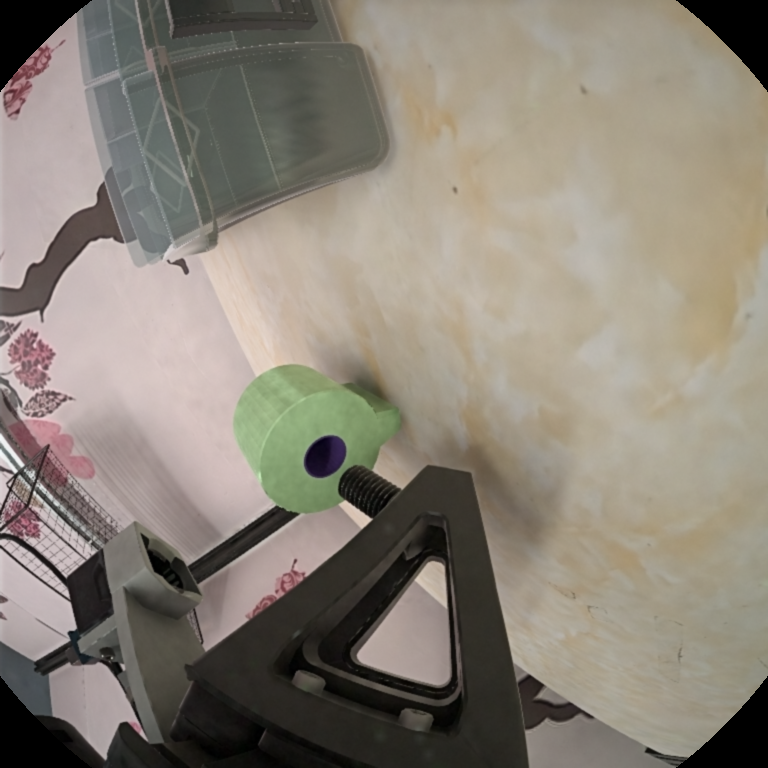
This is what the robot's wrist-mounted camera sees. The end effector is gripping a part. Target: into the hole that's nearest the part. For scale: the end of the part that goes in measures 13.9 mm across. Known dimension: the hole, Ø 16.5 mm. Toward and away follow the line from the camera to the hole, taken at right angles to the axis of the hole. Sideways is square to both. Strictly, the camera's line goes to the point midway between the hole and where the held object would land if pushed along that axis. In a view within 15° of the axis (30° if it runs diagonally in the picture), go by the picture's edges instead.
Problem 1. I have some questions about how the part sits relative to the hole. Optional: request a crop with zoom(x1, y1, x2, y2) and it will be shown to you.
zoom(280, 420, 460, 600)
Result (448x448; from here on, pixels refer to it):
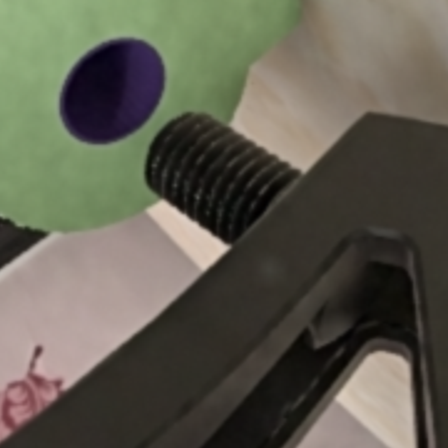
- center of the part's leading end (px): (173, 150)
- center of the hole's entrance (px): (114, 92)
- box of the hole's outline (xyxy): [64, 42, 160, 139]
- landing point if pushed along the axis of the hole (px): (130, 109)

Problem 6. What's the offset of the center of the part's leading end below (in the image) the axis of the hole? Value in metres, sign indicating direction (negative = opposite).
0.000

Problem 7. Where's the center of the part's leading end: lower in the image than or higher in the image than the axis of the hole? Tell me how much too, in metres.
0.000 m

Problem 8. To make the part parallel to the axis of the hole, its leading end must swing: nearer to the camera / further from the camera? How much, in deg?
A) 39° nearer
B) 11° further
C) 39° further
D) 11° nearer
B

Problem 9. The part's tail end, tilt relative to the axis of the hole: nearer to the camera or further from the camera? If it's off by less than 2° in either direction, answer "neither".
further

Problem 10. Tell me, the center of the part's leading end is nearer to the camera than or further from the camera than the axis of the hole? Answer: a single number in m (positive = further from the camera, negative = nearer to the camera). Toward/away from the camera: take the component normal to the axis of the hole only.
0.005

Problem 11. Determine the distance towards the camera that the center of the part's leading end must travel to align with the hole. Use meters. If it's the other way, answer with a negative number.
0.005
